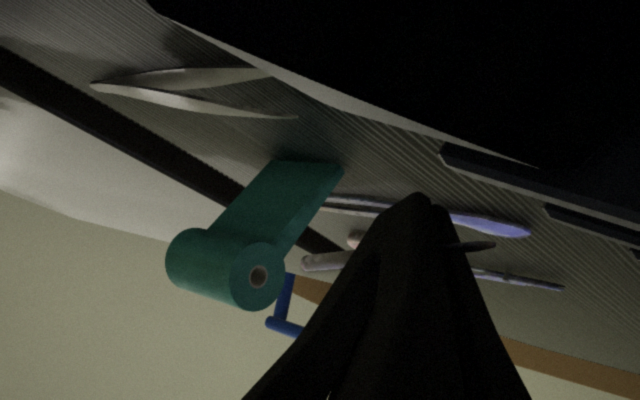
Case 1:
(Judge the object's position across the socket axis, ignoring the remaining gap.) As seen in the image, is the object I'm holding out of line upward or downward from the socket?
upward

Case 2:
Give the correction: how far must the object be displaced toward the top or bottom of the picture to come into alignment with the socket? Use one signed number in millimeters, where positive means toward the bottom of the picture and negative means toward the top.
+7 mm

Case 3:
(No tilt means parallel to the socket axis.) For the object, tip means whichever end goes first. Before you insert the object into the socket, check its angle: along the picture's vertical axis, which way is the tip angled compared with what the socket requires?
Down

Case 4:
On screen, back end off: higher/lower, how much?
Higher, 7°

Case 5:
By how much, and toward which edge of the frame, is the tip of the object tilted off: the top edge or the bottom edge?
7° toward the bottom edge

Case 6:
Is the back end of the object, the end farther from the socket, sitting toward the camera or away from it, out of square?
Toward the camera
